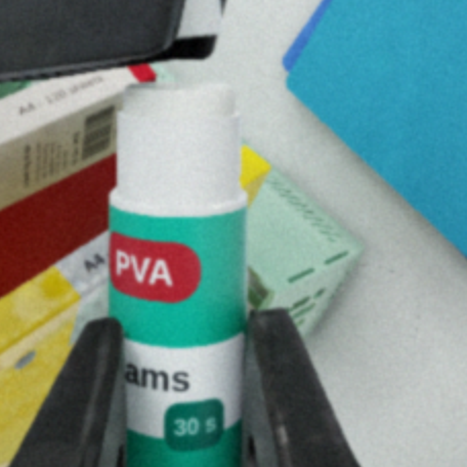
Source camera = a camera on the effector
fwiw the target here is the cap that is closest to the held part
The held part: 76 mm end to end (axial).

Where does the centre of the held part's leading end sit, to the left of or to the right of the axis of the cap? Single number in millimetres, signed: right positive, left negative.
3
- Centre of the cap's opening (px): [154, 40]
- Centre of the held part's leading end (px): [179, 84]
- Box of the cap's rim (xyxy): [93, 34, 215, 47]
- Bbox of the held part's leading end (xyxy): [123, 81, 235, 87]
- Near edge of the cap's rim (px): [153, 39]
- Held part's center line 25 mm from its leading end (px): [178, 261]
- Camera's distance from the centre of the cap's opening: 9.8 cm
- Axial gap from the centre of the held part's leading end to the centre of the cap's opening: 6 mm
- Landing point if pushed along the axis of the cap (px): [174, 38]
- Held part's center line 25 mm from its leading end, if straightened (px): [198, 261]
